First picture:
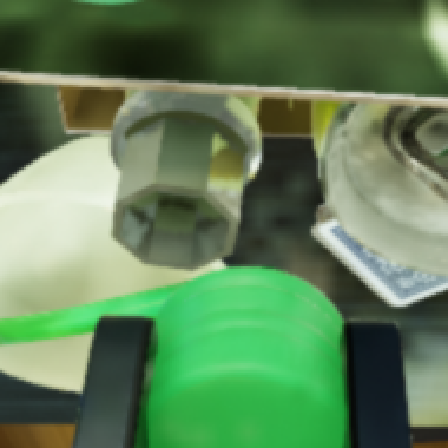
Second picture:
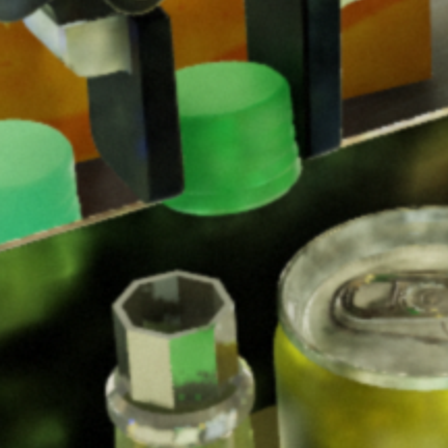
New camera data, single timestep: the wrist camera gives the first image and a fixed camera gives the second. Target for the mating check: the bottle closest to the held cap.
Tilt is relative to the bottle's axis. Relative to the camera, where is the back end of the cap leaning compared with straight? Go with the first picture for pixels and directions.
Toward the camera
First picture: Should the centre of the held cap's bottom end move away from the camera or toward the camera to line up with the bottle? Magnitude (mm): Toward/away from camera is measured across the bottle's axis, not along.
Away, 2.8 mm
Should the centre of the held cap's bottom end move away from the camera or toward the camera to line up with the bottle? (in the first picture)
Away
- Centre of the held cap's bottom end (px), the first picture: (249, 329)
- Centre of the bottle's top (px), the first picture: (174, 229)
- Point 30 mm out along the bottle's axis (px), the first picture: (149, 409)
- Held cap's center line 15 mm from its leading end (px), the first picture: (246, 423)
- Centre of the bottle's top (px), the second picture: (172, 304)
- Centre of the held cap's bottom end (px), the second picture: (226, 186)
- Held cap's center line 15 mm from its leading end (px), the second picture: (215, 105)
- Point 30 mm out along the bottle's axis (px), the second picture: (160, 155)
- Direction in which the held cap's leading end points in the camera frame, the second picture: [0.11, 0.91, 0.41]
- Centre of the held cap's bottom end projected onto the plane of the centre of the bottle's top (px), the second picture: (232, 277)
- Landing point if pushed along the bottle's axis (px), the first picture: (254, 224)
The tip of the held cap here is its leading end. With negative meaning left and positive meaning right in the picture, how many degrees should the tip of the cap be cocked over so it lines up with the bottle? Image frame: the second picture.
-3°
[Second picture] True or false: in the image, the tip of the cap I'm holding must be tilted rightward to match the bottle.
False
